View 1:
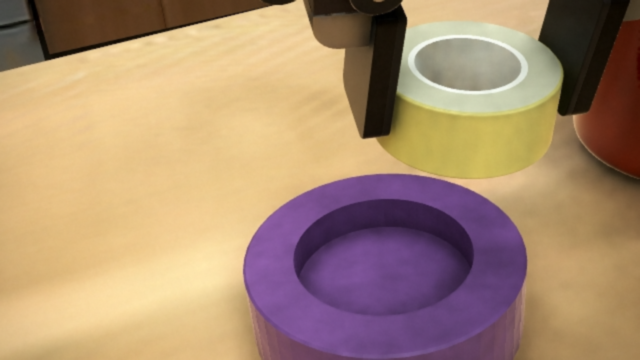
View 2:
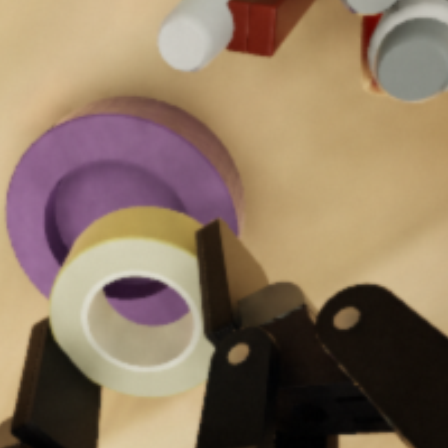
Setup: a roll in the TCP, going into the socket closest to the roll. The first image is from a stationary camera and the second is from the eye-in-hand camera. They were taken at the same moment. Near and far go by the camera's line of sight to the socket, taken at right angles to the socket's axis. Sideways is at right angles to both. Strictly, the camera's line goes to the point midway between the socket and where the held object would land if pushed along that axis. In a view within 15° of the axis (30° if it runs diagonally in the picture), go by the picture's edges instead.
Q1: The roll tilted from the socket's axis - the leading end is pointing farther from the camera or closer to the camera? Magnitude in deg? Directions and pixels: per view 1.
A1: 2° farther
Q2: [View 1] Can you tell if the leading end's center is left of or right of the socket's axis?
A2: right
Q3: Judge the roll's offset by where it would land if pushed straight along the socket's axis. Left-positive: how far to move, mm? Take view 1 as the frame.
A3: 22 mm
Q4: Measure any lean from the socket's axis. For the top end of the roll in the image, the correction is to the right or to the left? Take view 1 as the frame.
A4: left
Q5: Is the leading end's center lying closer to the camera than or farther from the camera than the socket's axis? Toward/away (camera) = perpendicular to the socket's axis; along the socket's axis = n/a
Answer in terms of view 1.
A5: closer
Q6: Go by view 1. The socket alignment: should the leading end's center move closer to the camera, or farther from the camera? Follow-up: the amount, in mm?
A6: 1 mm farther
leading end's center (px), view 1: [460, 126]
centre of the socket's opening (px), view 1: [382, 252]
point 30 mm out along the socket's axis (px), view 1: [377, 164]
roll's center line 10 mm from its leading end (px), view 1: [464, 92]
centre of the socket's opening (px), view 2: [115, 233]
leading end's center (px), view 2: [149, 285]
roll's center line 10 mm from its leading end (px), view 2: [144, 305]
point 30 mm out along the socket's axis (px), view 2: [88, 275]
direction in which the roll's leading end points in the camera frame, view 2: [0.19, -0.45, 0.87]
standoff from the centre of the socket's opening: 42 mm
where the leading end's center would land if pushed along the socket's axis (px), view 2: [178, 221]
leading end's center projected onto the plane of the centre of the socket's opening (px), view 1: [460, 253]
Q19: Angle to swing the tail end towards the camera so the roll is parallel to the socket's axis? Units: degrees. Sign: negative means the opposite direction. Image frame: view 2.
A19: -2
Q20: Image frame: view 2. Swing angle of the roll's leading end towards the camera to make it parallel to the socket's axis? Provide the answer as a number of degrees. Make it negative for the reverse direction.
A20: 2
